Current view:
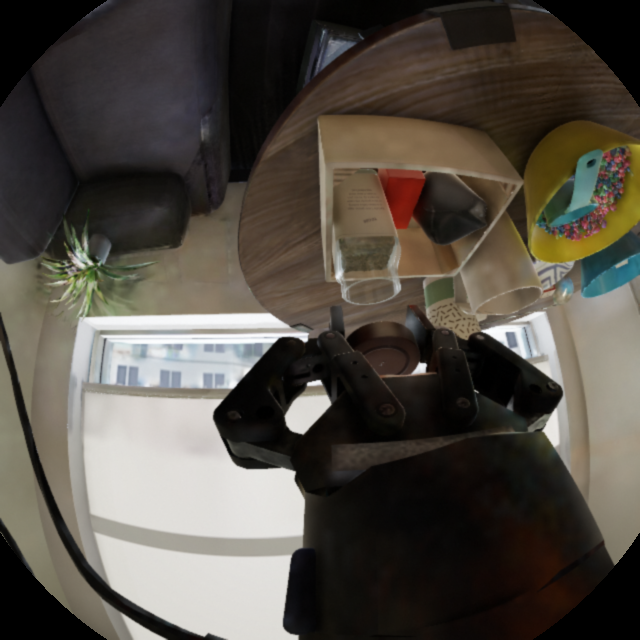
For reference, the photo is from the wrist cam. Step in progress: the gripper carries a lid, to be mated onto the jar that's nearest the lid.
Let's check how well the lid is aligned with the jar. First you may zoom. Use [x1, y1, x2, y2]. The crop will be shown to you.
[300, 230, 470, 400]
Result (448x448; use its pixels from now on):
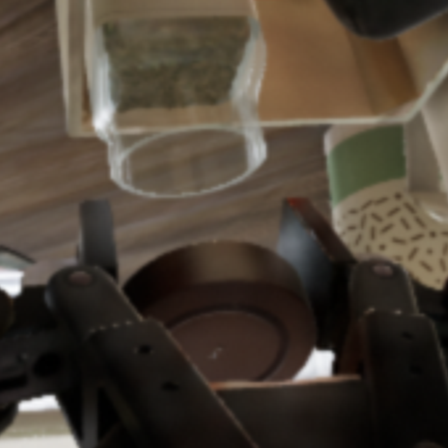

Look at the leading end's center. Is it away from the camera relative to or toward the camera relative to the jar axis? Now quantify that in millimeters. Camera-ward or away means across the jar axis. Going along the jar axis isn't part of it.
0 mm

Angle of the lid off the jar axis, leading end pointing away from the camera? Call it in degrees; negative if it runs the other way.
29

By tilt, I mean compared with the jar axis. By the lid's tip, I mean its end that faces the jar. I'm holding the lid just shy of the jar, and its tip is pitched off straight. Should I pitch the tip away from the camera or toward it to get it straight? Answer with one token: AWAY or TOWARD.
TOWARD

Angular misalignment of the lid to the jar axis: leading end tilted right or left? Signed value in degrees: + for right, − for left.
-2

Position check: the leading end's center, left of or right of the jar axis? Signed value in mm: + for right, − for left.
-1

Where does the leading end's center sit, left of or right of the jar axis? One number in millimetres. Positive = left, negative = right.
1

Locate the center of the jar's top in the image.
[189, 164]

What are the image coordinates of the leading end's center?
[209, 313]

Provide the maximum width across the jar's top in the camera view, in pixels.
156 px

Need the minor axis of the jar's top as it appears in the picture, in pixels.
68 px

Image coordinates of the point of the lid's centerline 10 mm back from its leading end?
[215, 347]

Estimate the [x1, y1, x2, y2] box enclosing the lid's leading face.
[111, 239, 304, 374]

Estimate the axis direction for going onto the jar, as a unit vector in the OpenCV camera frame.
[-0.07, -0.93, 0.36]

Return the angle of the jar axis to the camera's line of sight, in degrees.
65 deg

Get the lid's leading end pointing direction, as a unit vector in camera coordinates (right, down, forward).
[0.02, -0.65, 0.76]

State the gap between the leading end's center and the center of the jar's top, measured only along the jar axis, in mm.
37 mm

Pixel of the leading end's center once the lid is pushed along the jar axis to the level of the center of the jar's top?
[185, 164]

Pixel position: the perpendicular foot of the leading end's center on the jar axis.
[212, 313]

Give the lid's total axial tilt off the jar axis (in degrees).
29 deg
